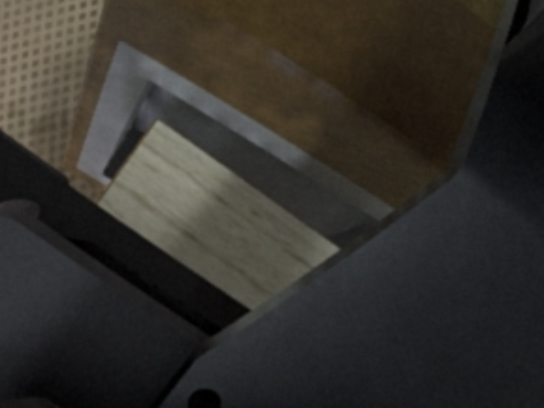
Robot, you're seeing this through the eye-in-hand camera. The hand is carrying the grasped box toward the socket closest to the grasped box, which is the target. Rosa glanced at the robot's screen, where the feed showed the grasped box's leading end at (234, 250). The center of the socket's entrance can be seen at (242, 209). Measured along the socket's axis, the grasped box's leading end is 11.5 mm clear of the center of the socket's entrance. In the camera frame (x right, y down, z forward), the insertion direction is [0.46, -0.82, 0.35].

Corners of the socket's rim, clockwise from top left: (148, 79), (433, 256), (299, 289), (101, 174)
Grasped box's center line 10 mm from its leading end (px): (219, 277)
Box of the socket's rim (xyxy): [101, 79, 433, 289]
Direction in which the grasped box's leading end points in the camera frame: [0.51, -0.75, 0.42]
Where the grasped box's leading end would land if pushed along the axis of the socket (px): (250, 218)
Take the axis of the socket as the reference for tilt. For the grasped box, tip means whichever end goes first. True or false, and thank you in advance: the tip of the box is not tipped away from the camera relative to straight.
False
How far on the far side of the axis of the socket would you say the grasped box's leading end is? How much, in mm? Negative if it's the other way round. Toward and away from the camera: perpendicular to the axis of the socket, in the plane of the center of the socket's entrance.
4
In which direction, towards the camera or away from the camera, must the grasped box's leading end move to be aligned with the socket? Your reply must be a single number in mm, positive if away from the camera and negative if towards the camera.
-4
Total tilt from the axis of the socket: 6°
